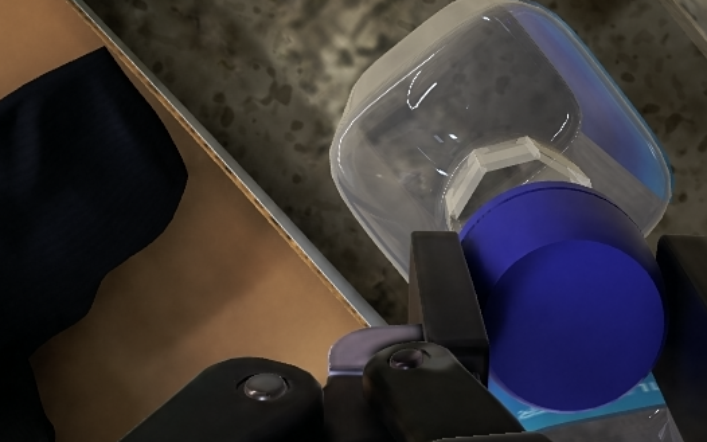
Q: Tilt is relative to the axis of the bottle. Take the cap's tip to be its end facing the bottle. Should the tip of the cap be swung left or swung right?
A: It should be swung right.
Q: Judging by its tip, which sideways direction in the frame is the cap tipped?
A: Left
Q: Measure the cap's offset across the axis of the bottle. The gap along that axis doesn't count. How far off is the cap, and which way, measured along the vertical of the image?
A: 4.4 mm toward the bottom
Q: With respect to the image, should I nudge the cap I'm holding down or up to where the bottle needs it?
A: up
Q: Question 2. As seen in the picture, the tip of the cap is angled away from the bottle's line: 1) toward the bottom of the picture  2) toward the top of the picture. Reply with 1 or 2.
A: 2
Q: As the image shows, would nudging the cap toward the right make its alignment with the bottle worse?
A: Yes
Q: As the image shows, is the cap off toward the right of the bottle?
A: Yes
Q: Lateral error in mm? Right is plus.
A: 1.4 mm
